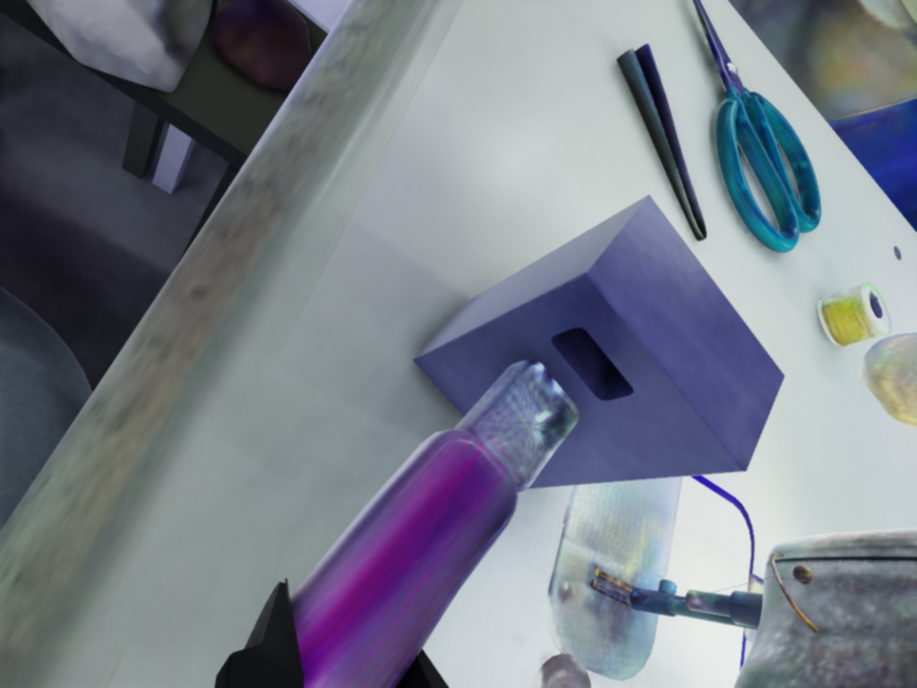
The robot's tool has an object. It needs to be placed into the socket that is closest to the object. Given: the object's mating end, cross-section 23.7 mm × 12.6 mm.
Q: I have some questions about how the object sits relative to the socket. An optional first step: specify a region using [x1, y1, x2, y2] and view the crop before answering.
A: [350, 150, 780, 580]
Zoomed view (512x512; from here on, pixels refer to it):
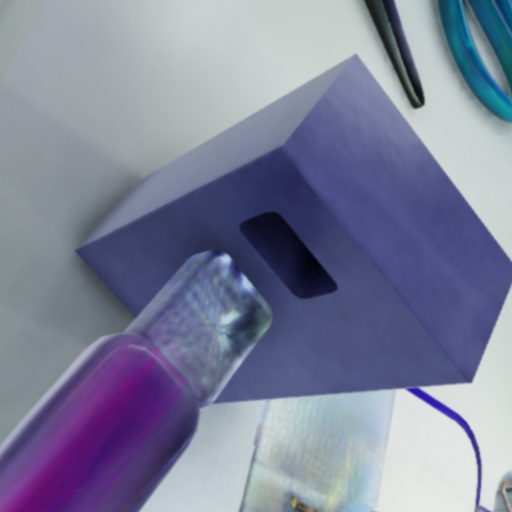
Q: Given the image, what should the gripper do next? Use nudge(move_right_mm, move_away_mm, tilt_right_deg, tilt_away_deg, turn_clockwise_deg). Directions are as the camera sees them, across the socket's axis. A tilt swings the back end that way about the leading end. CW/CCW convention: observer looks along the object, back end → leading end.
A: nudge(6.4, -8.9, 2, -3, -1)
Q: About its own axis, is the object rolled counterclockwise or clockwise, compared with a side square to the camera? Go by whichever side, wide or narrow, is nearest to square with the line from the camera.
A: clockwise
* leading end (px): [236, 281]
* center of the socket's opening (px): [287, 256]
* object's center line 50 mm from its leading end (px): [109, 442]
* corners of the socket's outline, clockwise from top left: [235, 224], [275, 208], [342, 290], [298, 300]
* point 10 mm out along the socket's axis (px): [268, 285]
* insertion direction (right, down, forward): [0.56, -0.62, 0.54]
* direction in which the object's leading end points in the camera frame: [0.60, -0.63, 0.49]
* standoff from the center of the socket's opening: 7.8 mm
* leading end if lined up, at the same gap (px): [272, 278]
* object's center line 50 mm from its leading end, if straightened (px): [118, 444]
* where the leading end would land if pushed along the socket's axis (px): [251, 260]
